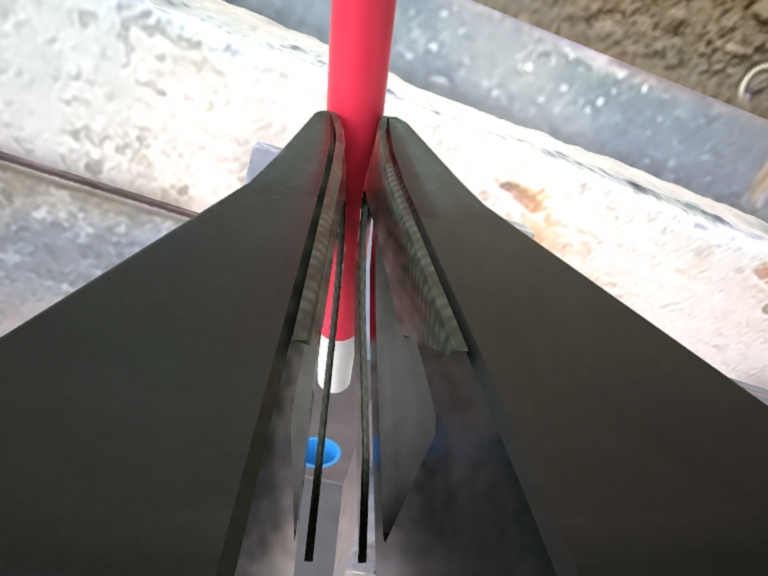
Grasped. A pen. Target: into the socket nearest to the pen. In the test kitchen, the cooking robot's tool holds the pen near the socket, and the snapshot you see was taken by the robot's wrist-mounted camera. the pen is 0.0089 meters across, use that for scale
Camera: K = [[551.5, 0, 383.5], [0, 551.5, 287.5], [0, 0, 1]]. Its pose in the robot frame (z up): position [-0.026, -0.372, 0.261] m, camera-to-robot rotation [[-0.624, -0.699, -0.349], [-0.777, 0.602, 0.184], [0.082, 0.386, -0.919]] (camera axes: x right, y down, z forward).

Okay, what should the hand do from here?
Swing the pen's rear end 21° away from the camera, pivoting on its leading end. Move the pen 2.5 mm left and 2.6 mm towards the camera. Then push it straight in.
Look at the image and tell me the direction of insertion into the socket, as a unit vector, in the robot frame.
[-0.71, 0.71, 0.00]
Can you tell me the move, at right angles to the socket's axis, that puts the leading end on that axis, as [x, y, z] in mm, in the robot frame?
[1.8, 1.8, 2.5]
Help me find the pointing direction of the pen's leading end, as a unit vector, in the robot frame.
[-0.67, 0.65, -0.36]
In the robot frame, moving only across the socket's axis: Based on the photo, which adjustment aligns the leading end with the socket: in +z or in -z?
+z
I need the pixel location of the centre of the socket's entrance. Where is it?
(317, 451)
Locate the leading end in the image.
(333, 381)
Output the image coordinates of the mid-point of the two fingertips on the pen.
(352, 151)
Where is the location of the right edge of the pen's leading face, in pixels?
(349, 382)
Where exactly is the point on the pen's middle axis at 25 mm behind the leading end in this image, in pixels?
(339, 310)
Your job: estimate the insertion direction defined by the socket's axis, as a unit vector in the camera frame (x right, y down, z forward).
[-0.11, 0.92, 0.38]
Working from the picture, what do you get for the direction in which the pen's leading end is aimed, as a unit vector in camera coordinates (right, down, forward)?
[-0.11, 0.72, 0.68]
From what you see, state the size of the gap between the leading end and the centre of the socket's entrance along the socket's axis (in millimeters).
19.1
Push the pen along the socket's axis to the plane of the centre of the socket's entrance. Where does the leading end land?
(328, 445)
